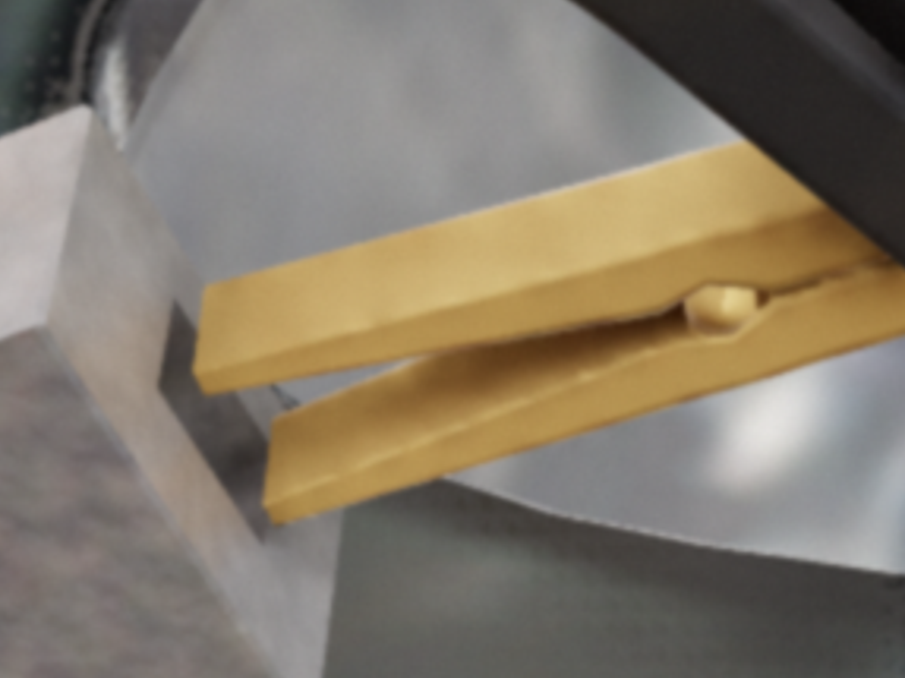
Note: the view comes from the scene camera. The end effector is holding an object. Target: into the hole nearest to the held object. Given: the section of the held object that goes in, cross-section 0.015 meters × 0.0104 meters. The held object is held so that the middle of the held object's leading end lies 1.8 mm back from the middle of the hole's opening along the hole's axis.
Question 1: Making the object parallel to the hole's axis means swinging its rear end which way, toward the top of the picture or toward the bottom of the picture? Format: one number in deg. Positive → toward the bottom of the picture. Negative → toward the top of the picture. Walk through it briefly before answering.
Leading end at [239, 406]
30 mm back along its center line: [626, 295]
If it were straight, that would be at [610, 267]
The difference has a component of 31.2 px toward the bottom of the picture
At about 14.0 px/mm, that's 31.2 / 14.0 = 2.2 mm
Its rear end leans asin(2.2 / 30) = 4° that way, so its leading end points toward the top of the picture
Answer: -4
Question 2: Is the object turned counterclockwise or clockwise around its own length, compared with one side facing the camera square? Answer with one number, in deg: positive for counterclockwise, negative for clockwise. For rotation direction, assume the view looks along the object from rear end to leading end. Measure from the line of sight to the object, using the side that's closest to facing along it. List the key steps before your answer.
Across its leading end, its midline runs from [198, 328] to [279, 483]
Square to the camera, that would run from [210, 307] to [269, 505]
So it's rolled about 34° counterclockwise
Answer: +34
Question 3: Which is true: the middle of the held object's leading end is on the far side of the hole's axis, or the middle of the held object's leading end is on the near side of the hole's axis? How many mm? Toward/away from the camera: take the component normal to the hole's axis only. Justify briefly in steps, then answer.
Leading end at [239, 406], hole at [218, 423]
Gap along the axis ≈ 1.8 mm
Pushed straight in, it lands at [217, 415]
Its miss has a component of 1.5 px to the far side
Scale that way ≈ 4.91 px/mm
Offset = 1.5 / 4.91 = 0.3 mm
Answer: 0.3 mm to the far side
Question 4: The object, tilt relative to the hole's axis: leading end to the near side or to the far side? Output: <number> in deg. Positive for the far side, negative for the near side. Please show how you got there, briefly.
Leading end at [239, 406]
30 mm back along its center line: [626, 295]
If it were straight, that would be at [610, 267]
The difference has a component of 7.3 px to the far side
At about 3.87 px/mm, that's 7.3 / 3.87 = 1.9 mm
Its rear end leans asin(1.9 / 30) = 4° that way, so its leading end points to the near side
Answer: -4
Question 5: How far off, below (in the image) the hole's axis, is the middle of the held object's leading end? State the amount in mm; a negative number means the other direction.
-0.6
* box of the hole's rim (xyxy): [157, 297, 277, 548]
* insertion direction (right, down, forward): [-0.91, 0.32, 0.25]
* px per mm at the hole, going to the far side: 4.9
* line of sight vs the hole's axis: 69 degrees
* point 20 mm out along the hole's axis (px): [463, 331]
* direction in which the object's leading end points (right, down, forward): [-0.95, 0.26, 0.18]
